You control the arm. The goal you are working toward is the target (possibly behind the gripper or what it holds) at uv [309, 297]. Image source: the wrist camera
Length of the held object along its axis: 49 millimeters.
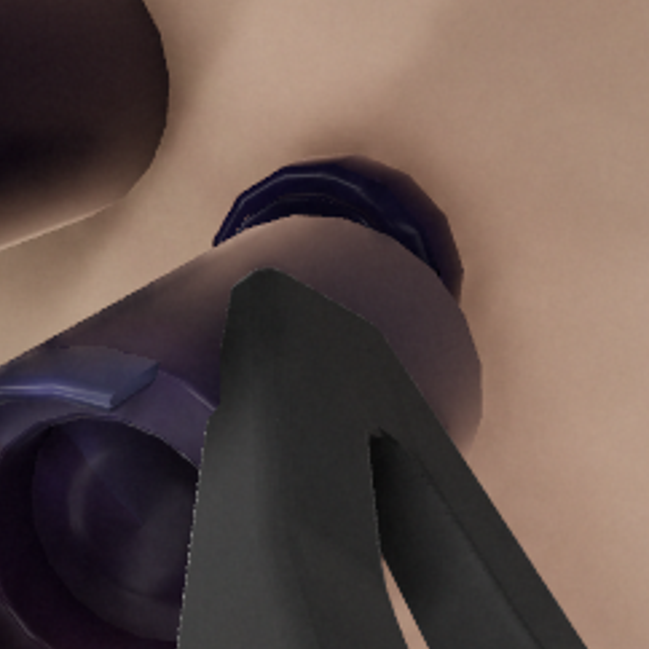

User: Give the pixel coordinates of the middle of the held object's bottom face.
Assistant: (327, 375)
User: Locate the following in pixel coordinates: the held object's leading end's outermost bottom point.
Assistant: (332, 527)
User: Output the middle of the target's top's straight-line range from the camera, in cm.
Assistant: 17.8 cm
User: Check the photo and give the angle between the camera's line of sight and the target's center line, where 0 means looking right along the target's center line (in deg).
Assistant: 26
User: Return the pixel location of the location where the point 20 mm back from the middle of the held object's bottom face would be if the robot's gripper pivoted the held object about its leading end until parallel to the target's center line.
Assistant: (238, 439)
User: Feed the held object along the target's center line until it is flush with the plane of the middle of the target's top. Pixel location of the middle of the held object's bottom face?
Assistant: (366, 347)
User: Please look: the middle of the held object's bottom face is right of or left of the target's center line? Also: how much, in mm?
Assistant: 5.9 mm right
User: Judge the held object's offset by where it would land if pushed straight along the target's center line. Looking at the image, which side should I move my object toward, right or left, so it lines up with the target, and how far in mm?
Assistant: Left, 5.9 mm
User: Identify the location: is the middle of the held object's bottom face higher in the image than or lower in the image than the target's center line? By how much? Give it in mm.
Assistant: 4.6 mm lower
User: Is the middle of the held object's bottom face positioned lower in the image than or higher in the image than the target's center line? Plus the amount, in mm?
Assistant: 4.6 mm lower
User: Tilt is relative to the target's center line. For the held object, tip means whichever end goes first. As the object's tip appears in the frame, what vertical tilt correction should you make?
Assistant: Tip tilted down
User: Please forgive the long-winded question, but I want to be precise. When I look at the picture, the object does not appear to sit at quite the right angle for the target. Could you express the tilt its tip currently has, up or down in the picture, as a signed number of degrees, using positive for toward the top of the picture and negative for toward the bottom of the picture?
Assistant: +2°
